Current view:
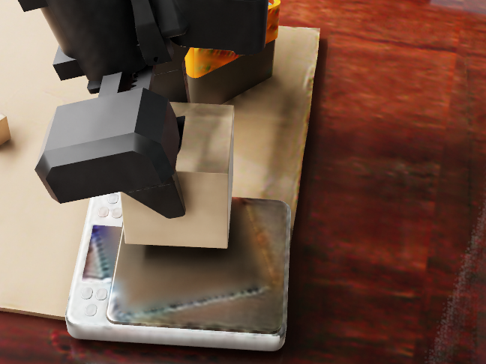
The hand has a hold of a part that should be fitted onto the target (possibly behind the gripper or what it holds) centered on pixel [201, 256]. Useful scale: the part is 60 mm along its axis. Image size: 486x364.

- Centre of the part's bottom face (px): [181, 210]
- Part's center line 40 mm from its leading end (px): [179, 161]
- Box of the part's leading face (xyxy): [125, 175, 233, 248]
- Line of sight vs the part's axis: 45 degrees
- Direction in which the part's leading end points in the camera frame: [-0.07, 0.69, 0.72]
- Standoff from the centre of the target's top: 10 mm
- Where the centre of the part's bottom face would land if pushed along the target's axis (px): [181, 222]
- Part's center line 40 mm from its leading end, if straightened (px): [180, 165]
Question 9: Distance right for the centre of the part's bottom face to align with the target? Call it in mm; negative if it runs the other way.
+12
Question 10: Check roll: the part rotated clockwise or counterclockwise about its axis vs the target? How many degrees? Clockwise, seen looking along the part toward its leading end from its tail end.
Counterclockwise, 1 degree
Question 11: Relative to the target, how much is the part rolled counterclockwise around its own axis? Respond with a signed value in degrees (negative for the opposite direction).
+1
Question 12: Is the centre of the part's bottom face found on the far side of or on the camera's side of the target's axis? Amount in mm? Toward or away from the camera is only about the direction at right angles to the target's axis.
Far side, 27 mm
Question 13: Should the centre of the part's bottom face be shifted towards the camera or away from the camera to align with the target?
Towards
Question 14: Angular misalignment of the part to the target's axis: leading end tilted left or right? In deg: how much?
Right, 1 degree
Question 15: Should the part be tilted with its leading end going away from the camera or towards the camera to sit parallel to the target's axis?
Away
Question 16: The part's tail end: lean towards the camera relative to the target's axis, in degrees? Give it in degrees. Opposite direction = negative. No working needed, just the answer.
-4
